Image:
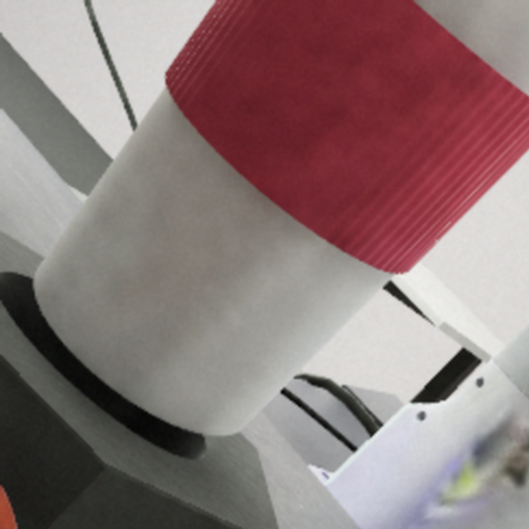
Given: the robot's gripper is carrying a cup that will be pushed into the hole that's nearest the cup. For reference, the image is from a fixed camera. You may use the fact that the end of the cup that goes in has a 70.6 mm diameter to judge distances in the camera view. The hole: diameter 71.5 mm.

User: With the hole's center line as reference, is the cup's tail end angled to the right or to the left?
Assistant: left
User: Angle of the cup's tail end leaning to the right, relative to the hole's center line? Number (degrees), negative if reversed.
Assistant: -4
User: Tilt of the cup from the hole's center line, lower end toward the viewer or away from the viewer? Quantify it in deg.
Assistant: 8° away
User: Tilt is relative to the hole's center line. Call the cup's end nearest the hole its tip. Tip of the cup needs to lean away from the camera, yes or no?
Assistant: No
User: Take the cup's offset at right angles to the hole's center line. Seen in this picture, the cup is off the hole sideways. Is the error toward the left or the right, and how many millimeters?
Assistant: Toward the right, 4.4 mm
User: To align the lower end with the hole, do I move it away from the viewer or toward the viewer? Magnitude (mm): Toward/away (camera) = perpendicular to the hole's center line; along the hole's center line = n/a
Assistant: Unclear from this view: somewhere between 3.0 mm toward and 8.0 mm away. A closer look or another angle would help.
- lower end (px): (140, 351)
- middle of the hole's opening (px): (104, 364)
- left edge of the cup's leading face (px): (37, 271)
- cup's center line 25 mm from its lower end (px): (198, 282)
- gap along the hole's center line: 9.2 mm
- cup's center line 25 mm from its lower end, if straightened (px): (205, 284)
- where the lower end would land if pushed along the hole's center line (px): (116, 376)
